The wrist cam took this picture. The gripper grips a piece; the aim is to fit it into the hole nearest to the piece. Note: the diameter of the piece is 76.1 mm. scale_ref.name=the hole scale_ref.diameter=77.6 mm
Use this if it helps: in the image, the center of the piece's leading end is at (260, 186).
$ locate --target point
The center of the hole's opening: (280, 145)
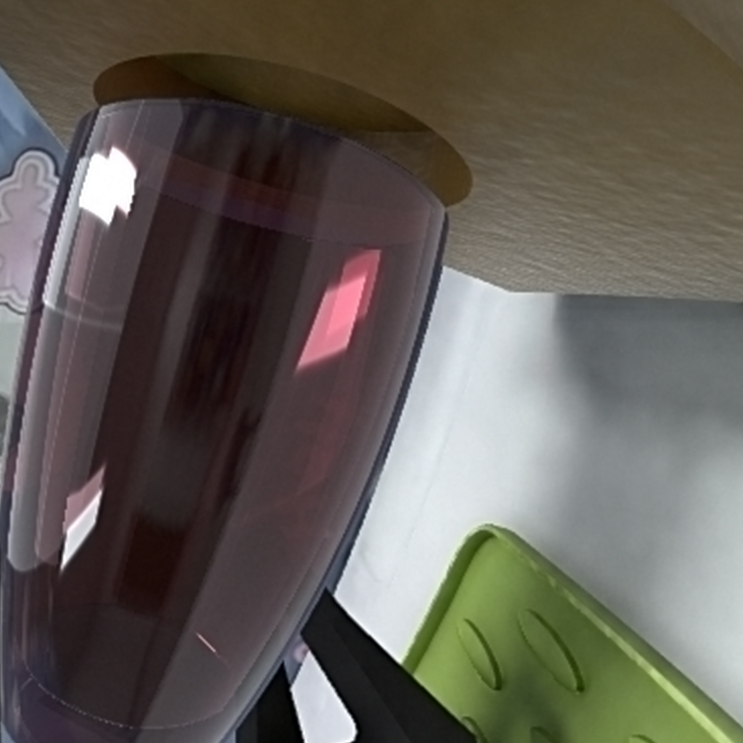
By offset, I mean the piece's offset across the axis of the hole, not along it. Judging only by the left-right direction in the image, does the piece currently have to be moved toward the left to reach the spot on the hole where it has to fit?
No

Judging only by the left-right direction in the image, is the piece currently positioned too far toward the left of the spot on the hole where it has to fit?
Yes

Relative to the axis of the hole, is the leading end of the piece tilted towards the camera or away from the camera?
Away

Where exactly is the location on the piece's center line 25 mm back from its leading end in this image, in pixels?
(228, 305)

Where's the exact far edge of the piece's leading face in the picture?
(250, 225)

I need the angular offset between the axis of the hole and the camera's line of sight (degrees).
73

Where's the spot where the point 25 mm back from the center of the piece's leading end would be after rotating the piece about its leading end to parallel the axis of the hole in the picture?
(227, 305)

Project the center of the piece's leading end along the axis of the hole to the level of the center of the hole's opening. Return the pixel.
(271, 144)

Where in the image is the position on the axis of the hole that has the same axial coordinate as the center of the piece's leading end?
(269, 187)

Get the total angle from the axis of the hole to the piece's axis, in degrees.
4
